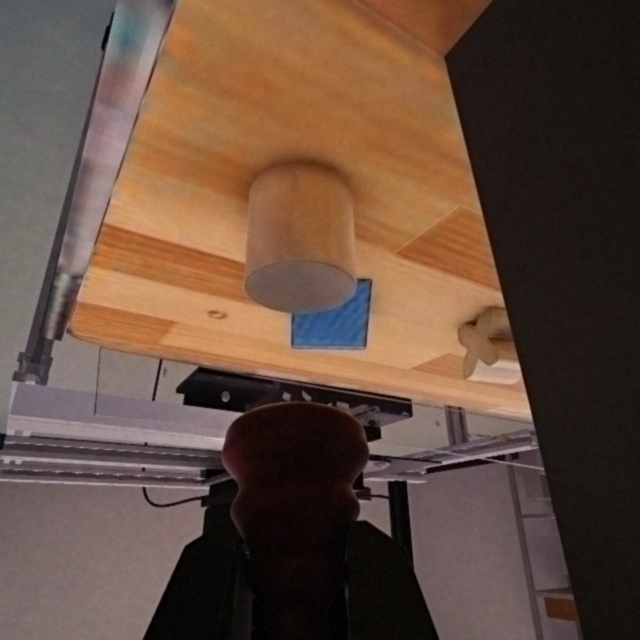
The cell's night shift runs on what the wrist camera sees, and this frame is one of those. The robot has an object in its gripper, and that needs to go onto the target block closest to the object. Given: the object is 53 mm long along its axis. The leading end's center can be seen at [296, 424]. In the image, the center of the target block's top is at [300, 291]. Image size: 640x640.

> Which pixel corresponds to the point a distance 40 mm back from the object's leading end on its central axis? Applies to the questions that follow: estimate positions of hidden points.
[295, 623]

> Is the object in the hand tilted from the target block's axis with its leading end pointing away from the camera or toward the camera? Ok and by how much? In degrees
away, 10 deg

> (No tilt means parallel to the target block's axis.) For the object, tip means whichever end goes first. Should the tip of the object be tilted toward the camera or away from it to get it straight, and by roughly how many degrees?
Toward the camera, 10°

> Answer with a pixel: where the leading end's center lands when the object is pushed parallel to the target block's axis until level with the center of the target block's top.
[297, 303]

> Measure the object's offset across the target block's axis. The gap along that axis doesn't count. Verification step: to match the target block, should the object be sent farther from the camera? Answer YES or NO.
NO

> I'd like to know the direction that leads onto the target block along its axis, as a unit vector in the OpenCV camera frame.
[-0.01, -0.91, 0.42]

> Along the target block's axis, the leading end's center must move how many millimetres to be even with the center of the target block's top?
32.2 mm

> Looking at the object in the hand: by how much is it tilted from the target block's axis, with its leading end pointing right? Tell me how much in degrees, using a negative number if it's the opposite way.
0

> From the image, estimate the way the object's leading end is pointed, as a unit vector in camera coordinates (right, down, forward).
[-0.03, -0.82, 0.57]

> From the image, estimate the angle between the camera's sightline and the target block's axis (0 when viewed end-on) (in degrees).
62 deg

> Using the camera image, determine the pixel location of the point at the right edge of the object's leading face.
[358, 423]

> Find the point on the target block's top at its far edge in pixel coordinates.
[300, 315]

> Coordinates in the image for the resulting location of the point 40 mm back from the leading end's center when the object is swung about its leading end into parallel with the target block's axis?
[294, 621]

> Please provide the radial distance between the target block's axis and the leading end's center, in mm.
7.1 mm
